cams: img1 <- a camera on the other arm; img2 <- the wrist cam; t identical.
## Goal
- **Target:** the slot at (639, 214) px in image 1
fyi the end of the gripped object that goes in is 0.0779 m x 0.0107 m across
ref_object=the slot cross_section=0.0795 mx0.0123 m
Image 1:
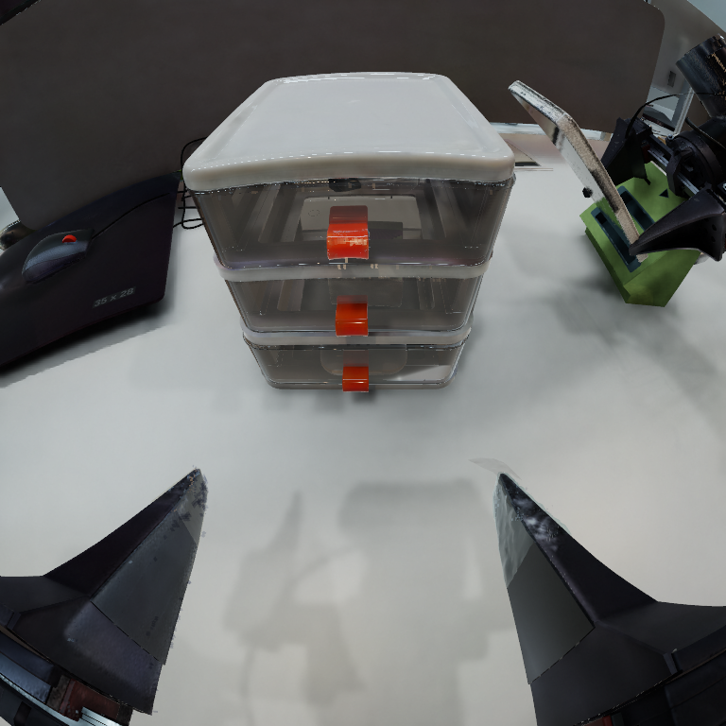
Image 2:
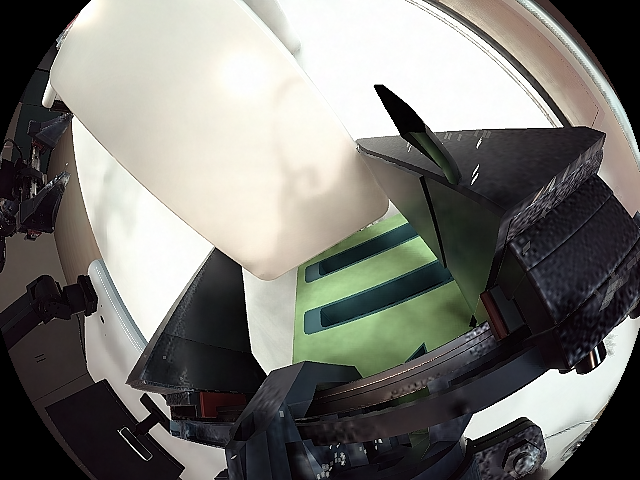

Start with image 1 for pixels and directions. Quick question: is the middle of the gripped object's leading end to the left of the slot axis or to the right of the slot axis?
left
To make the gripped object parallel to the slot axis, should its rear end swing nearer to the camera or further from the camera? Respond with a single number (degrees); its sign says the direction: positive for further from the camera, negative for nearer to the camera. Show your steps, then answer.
If it were straight, the gripped object would be seen about 43° from end-on
It's seen about 37° from end-on
Its rear end leans 43 - 37 = 6° nearer to the camera, so its leading end points further from the camera
So: 6
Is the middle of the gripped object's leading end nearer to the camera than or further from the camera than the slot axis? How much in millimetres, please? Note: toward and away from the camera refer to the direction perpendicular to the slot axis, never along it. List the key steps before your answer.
Image 1: leading end at (623, 232), slot at (639, 214)
Image 2: leading end at (324, 245), slot at (397, 290)
Let g be the gap along the axis, d the offset away from image 1's camera, and s the offset to the right in image 1
s ≈ -24.8 mm
In image 1 it looks -4.5 mm out along the axis: 0.69 g + 0.73 d + 0.03 s = -4.5
In image 2 it looks -23.5 mm across the axis (right is positive): 1.0 d - 0.08 s = -23.5
Solving: g = 21.5 mm, d = -25.5 mm
So: nearer, 25.5 mm
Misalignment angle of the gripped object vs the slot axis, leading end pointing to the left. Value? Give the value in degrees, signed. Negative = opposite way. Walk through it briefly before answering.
Leading end at (623, 232)
50 mm back along its center line: (605, 200)
If it were straight, that would be at (597, 200)
The difference has a component of 6.7 px to the right
At about 1.11 px/mm, that's 6.7 / 1.11 = 6.0 mm
Its rear end leans asin(6.0 / 50) = 7° that way, so its leading end points to the left
So: 7
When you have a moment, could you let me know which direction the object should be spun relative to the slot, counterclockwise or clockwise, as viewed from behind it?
Clockwise
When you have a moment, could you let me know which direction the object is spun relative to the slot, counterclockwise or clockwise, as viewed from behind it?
Counterclockwise
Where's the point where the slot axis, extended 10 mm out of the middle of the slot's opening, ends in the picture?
(635, 208)
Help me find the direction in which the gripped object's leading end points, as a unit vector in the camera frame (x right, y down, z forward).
[0.79, 0.27, 0.55]
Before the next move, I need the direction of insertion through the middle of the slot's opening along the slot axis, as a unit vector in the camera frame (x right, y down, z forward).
[0.86, 0.31, 0.41]
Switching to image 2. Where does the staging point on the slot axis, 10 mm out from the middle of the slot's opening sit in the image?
(391, 277)
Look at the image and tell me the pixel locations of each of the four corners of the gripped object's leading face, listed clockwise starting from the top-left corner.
(272, 269), (382, 202), (390, 214), (271, 283)
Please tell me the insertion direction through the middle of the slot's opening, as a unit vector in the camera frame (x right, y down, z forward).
[0.48, 0.71, 0.52]
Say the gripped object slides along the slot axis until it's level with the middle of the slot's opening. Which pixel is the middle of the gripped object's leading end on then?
(342, 272)
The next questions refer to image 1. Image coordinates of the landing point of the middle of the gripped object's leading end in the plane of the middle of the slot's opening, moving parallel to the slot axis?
(633, 245)
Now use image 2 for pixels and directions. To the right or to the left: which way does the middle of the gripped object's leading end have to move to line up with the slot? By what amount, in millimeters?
right, 19.3 mm
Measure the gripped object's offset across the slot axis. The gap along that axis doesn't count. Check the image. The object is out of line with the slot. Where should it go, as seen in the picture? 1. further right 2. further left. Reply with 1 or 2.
1
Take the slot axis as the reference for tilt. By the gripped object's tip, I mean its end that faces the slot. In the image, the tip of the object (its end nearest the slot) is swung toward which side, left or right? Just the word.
right
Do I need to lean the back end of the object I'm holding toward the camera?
No.
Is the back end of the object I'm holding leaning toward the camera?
Yes.
